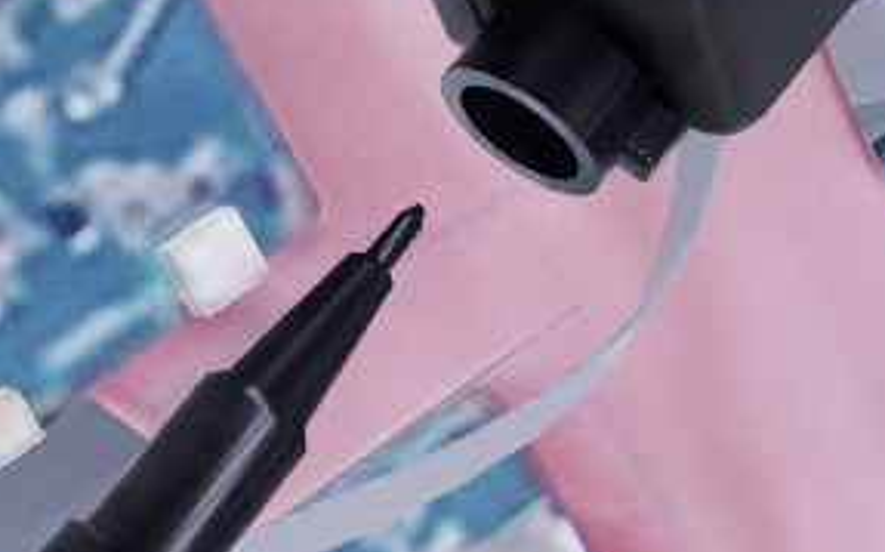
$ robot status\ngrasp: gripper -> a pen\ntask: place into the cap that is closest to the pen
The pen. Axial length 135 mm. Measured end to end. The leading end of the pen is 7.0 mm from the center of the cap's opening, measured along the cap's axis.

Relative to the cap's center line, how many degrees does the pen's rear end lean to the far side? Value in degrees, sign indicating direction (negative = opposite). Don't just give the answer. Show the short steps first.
If it were straight, the pen would be seen about 71° from end-on
It's seen about 79° from end-on
Its rear end leans 79 - 71 = 8° to the far side, so its leading end points to the near side
=> +8
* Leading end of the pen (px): (421, 207)
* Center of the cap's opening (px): (519, 131)
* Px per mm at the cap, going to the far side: 6.7
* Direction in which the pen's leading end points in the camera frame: [0.62, -0.78, -0.04]
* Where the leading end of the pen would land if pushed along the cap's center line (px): (496, 115)
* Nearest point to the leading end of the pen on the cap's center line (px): (444, 223)
